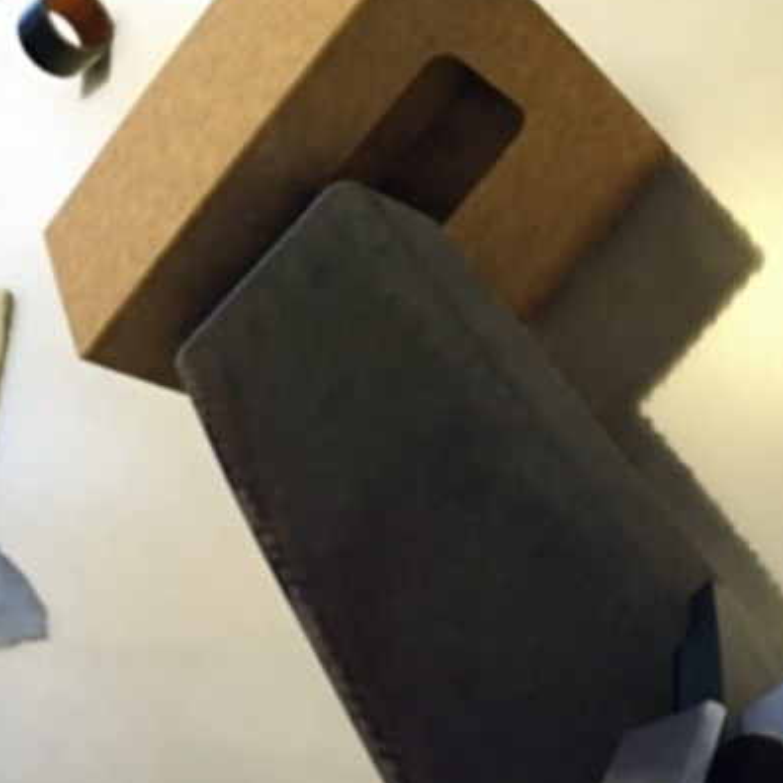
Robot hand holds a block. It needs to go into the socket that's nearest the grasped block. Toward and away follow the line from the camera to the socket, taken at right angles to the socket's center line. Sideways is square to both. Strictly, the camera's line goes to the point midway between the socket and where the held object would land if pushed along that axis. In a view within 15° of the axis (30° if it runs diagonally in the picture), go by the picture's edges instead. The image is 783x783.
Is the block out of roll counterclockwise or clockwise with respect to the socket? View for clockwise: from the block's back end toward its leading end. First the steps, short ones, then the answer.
Across its leading end, its midline runs from (223, 366) to (380, 193)
Matched to the socket, that would run from (220, 365) to (382, 194)
So it's rolled about 2° counterclockwise
So: counterclockwise
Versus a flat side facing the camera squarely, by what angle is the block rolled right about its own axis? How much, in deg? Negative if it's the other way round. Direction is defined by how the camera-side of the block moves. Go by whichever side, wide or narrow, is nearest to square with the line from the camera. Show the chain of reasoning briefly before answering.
Across its leading end, its midline runs from (223, 366) to (380, 193)
Square to the camera, that would run from (190, 348) to (405, 220)
So it's rolled about 27° left
So: -27
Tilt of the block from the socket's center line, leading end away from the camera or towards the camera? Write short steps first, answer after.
If it were straight, the block would be seen about 46° from end-on
It's seen about 53° from end-on
Its back end leans 53 - 46 = 7° away from the camera, so its leading end points towards the camera
So: towards
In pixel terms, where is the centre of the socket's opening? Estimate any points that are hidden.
(405, 185)
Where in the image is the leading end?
(298, 284)
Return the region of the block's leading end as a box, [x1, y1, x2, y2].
[169, 168, 423, 377]
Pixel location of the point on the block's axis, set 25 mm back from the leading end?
(359, 386)
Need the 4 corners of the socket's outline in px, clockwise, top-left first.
(441, 39), (533, 118), (372, 308), (264, 258)
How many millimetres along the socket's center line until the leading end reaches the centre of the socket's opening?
4.4 mm
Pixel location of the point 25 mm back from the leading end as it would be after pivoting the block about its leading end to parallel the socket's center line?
(357, 375)
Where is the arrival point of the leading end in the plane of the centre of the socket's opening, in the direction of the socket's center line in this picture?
(289, 270)
